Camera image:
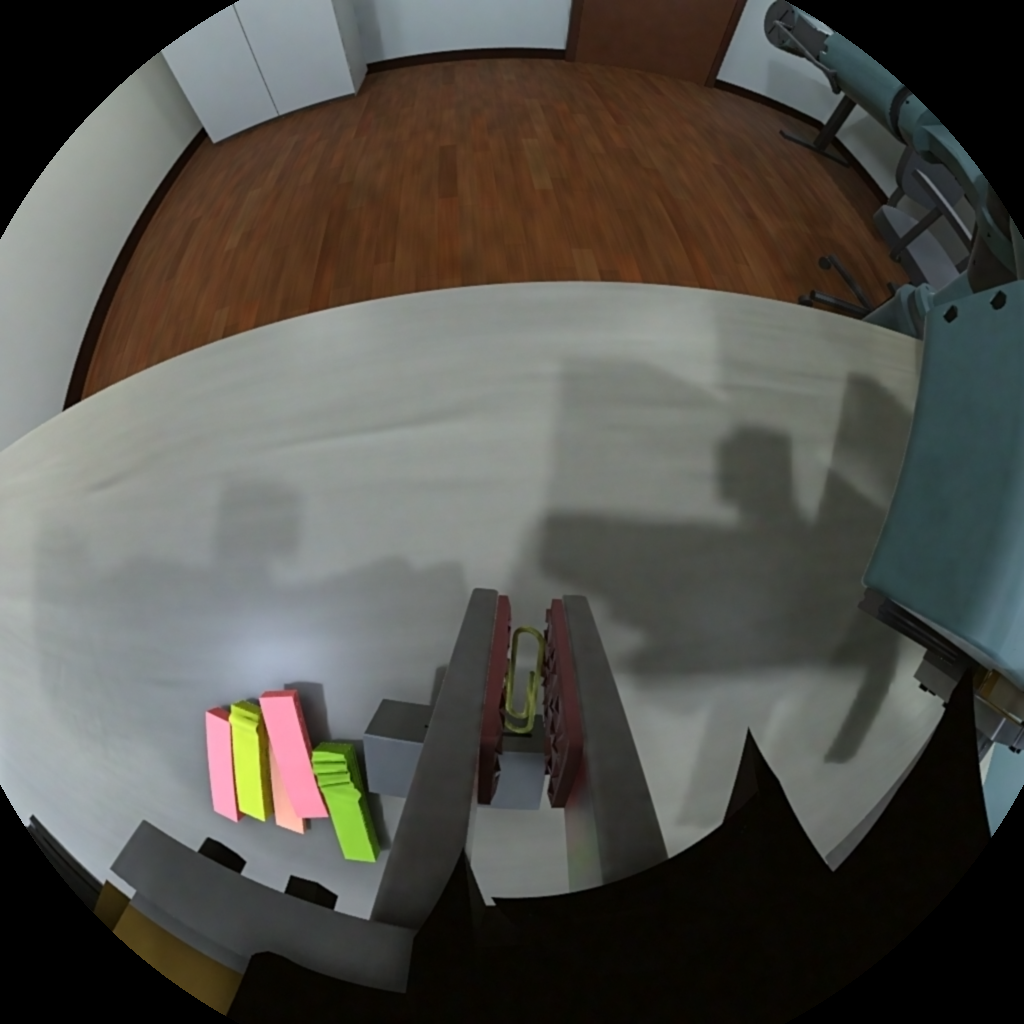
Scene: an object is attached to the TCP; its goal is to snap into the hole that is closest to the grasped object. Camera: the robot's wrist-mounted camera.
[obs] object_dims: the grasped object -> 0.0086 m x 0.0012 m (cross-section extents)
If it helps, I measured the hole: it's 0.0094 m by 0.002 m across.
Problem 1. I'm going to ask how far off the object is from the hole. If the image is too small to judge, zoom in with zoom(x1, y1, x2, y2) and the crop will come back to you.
zoom(410, 580, 600, 770)
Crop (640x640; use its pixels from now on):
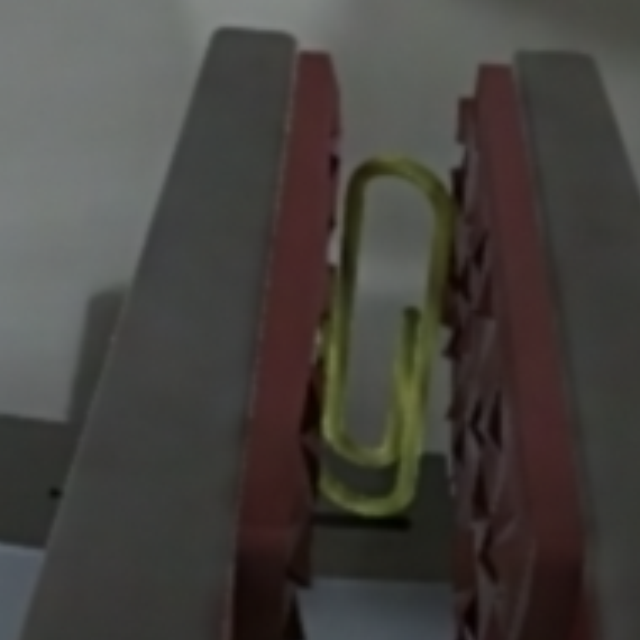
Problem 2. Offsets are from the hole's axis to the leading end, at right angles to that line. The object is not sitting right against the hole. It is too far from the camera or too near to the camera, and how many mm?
Too near to the camera, by 1.8 mm.
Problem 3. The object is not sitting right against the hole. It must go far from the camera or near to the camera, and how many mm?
Far from the camera, by 1.8 mm.
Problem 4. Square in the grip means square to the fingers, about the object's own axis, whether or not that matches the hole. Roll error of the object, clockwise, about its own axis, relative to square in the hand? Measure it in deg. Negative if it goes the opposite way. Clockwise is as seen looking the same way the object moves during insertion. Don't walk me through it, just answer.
24
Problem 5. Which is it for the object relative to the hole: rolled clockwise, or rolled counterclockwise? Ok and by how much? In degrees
Clockwise, 26°
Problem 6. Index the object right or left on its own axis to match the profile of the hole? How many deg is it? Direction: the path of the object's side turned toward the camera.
Right, 26°
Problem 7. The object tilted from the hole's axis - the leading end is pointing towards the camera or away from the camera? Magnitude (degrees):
Away, 14°
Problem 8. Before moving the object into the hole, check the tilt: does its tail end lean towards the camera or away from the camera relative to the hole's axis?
Towards
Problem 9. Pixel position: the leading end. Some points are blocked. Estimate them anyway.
[354, 507]
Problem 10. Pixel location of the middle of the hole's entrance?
[351, 521]
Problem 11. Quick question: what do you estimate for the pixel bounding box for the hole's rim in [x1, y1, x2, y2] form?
[289, 511, 413, 531]
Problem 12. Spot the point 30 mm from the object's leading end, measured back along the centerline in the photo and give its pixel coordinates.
[391, 195]
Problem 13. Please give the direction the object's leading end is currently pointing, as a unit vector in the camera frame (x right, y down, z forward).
[-0.07, 0.94, 0.32]
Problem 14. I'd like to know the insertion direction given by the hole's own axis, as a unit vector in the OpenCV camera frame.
[-0.08, 0.99, 0.08]
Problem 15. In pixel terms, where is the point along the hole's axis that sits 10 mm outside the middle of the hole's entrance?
[363, 415]
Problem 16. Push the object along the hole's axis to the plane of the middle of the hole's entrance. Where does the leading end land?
[351, 534]
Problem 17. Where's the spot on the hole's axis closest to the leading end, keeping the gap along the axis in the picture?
[354, 494]
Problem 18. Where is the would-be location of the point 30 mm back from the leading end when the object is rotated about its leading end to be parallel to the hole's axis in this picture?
[393, 141]
